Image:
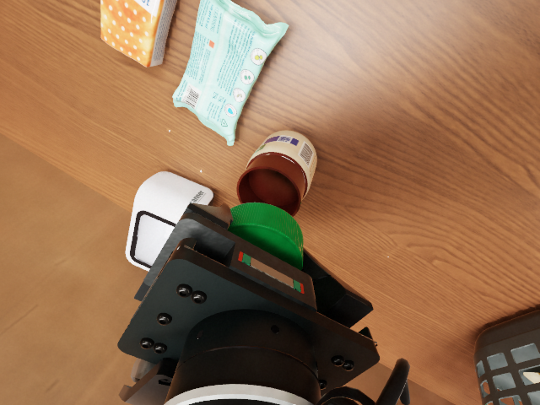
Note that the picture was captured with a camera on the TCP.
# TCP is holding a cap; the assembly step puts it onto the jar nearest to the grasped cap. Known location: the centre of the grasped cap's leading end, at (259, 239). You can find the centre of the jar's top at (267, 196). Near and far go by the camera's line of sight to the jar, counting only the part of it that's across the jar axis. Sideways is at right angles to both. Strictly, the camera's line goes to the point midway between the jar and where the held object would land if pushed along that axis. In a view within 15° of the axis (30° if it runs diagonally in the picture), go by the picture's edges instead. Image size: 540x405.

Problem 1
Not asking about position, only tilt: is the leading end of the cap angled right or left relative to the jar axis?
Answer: left

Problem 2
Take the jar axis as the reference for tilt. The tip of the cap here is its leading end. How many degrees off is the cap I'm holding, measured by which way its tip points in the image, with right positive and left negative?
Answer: -9°

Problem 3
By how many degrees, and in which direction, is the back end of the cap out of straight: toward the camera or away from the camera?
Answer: 7°, toward the camera

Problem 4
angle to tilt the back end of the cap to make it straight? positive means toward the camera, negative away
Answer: -7°

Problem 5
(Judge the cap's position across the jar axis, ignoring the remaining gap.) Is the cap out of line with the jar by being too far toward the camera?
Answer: No

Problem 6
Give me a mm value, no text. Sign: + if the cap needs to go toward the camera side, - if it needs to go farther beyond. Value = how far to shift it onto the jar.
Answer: 9

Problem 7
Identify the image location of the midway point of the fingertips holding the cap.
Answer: (260, 229)

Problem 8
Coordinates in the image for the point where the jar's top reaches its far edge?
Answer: (257, 218)

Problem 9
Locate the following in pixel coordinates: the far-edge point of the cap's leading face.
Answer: (245, 266)

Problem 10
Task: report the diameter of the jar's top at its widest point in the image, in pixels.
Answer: 67 px

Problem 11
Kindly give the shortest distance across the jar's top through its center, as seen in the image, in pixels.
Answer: 53 px

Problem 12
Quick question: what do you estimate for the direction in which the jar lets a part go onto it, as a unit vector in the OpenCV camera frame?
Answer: [0.28, -0.57, 0.77]

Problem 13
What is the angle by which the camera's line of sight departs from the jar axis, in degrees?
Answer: 38 degrees

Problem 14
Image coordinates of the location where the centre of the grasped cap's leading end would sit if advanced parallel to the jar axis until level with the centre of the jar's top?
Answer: (273, 208)
